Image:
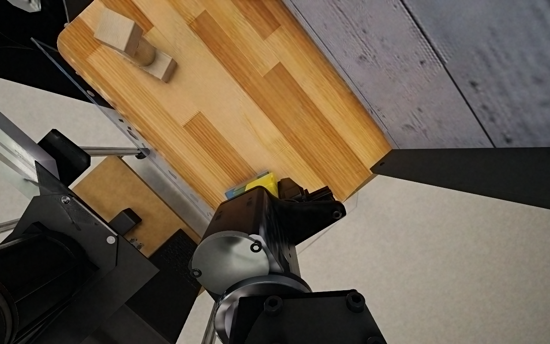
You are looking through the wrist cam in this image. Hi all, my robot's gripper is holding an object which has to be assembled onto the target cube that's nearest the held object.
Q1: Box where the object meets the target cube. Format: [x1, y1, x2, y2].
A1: [230, 110, 360, 240]
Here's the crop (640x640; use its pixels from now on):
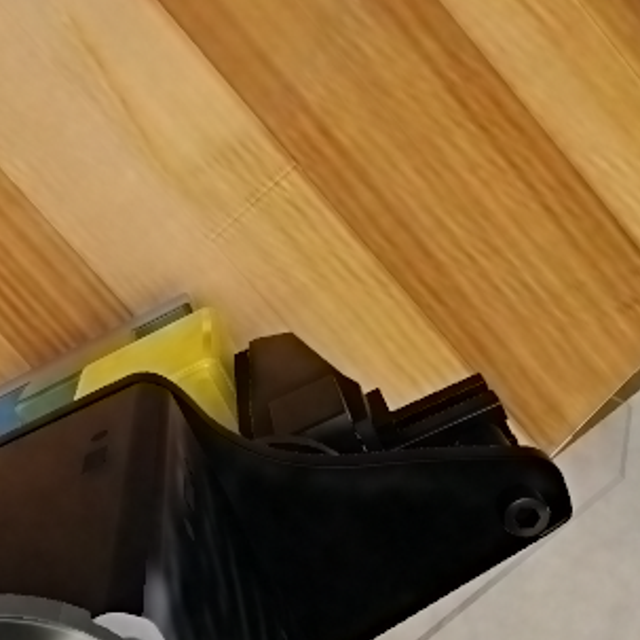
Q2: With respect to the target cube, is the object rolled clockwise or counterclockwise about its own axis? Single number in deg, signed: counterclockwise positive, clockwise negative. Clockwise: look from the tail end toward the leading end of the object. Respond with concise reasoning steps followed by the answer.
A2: Across its leading end, its midline runs from x=115, y=430 to x=247, y=366
Matched to the target cube, that would run from x=115, y=429 to x=248, y=366
So it's rolled about 1° counterclockwise
So: 1
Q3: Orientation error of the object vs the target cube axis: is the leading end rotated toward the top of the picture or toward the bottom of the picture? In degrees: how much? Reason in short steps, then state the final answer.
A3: Leading end at x=181, y=398
10 mm back along its center line: x=180, y=419
If it were straight, that would be at x=182, y=409
The difference has a component of 10.7 px toward the bottom of the picture
At about 5.2 px/mm, that's 10.7 / 5.2 = 2.1 mm
Its tail end leans asin(2.1 / 10) = 12° that way, so its leading end points toward the top of the picture
So: up, 12°
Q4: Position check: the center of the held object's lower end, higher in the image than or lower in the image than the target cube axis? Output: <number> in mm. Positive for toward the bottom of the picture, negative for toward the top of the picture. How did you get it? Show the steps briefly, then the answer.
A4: Leading end at x=181, y=398, target cube at x=101, y=437
Gap along the axis ≈ 19.2 mm
Pushed straight on, it lands at x=179, y=380
Its miss has a component of 55.6 px toward the top of the picture
Scale that way ≈ 4.48 px/mm
Offset = 55.6 / 4.48 = 12.4 mm
So: -12.4
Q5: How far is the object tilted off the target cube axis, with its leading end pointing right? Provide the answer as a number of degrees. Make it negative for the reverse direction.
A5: 2
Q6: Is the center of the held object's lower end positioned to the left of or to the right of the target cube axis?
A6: right
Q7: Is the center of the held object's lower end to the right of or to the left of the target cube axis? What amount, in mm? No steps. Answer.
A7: right, 17.2 mm
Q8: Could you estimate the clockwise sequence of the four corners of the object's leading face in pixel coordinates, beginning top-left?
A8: x=78, y=368, x=212, y=301, x=281, y=427, x=151, y=489
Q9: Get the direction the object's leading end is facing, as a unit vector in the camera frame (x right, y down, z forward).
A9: [-0.02, -0.31, 0.95]
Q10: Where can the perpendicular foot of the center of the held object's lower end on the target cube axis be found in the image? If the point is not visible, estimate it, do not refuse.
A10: x=95, y=460
